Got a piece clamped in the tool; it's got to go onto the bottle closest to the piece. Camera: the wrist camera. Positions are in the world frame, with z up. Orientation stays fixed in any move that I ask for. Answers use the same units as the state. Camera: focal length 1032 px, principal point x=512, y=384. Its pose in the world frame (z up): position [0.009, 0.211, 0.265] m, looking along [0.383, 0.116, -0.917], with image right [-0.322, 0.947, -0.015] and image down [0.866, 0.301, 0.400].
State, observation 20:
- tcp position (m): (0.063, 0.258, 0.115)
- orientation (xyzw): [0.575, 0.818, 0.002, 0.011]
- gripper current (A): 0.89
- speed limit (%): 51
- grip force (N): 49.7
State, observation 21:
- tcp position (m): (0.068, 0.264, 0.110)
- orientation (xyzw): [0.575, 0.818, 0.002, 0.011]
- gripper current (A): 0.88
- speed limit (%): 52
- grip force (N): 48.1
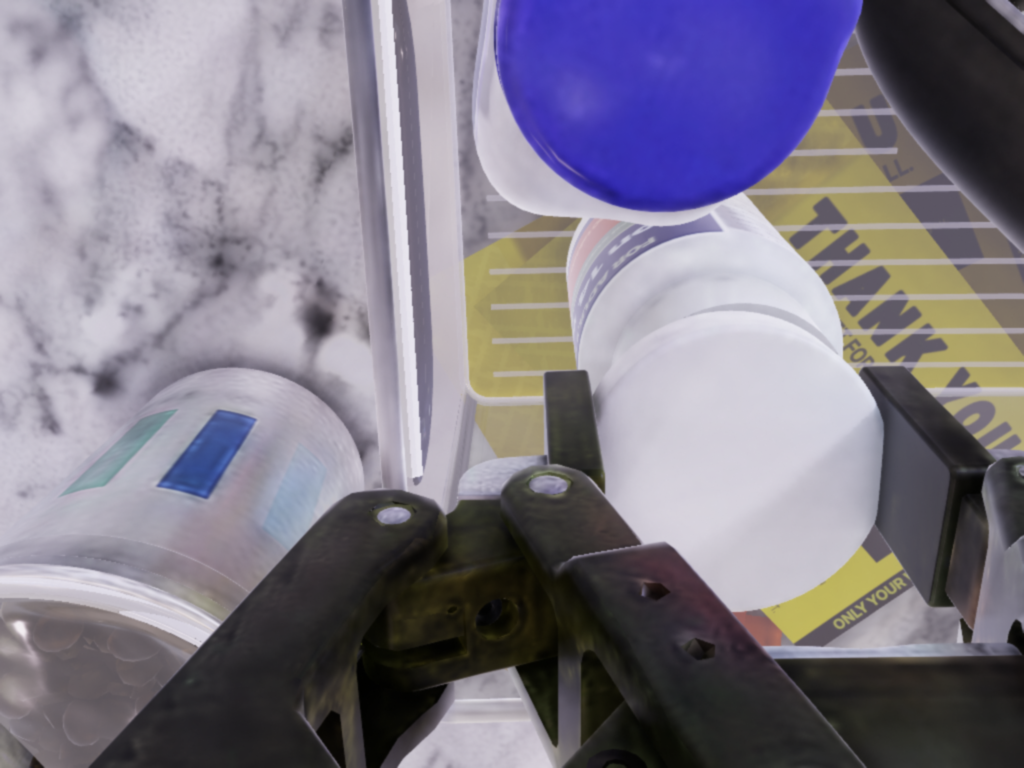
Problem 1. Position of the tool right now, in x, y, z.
(0.068, 0.264, 0.110)
